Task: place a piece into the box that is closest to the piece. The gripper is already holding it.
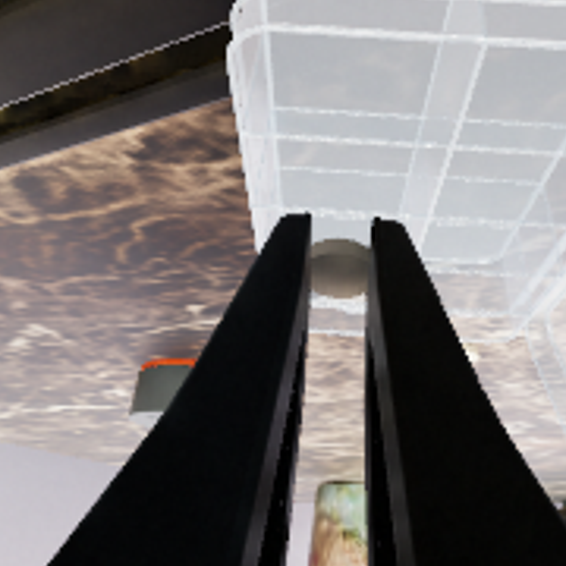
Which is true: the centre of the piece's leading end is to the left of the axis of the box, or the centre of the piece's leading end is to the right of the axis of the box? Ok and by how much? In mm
right, 0.5 mm
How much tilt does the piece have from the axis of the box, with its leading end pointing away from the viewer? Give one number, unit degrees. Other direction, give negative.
12
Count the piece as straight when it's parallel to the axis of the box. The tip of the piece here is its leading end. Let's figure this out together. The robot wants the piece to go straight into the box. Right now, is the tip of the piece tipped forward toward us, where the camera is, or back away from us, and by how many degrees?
Back away from us, 12 degrees.
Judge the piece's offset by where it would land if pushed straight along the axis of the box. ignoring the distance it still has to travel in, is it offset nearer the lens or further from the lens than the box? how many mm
nearer the lens, 16.6 mm
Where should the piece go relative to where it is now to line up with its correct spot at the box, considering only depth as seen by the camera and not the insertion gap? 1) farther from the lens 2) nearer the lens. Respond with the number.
1
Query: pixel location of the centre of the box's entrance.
[338, 240]
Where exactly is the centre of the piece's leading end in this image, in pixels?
[340, 254]
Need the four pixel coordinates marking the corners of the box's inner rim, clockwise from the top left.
[255, 207], [426, 218], [410, 268], [262, 258]
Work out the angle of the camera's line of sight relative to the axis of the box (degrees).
69°
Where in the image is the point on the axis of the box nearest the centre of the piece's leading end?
[335, 289]
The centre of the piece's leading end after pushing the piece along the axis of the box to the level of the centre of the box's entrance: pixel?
[343, 201]
